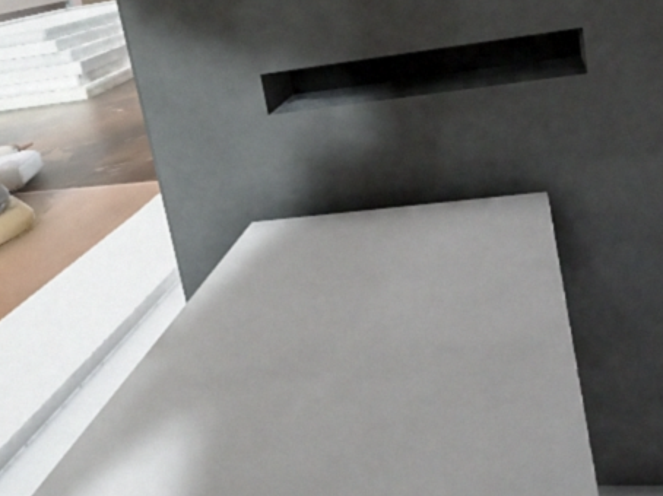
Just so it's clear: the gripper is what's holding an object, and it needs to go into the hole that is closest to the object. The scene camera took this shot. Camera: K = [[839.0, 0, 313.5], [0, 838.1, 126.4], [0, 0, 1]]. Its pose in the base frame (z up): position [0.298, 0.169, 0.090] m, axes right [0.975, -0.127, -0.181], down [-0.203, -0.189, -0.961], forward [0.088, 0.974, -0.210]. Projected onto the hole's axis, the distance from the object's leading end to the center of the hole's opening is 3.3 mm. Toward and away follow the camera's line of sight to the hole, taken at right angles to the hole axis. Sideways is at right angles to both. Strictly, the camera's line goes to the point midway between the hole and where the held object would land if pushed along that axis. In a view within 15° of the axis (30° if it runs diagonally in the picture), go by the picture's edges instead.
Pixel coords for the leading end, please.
[395, 220]
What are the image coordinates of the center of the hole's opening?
[416, 73]
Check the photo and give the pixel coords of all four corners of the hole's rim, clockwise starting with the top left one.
[260, 74], [582, 27], [587, 73], [268, 115]
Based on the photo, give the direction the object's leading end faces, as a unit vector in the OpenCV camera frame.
[0.21, -0.24, 0.95]
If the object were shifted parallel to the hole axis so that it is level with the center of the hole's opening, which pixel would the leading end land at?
[397, 213]
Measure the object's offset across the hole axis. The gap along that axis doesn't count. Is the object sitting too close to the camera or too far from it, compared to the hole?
Too far
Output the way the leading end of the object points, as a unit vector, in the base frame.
[0.34, 0.94, -0.01]
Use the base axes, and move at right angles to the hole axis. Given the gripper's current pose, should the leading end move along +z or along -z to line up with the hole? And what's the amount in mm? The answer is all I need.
+z, 25.5 mm
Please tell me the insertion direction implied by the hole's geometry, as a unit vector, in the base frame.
[0.37, 0.93, 0.00]
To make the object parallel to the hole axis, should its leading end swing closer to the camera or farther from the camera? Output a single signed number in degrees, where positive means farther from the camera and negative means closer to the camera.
-1
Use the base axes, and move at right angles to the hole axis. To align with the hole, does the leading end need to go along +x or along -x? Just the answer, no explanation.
+x
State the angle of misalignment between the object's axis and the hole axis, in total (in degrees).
2 deg
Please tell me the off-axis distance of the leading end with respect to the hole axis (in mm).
26.6 mm
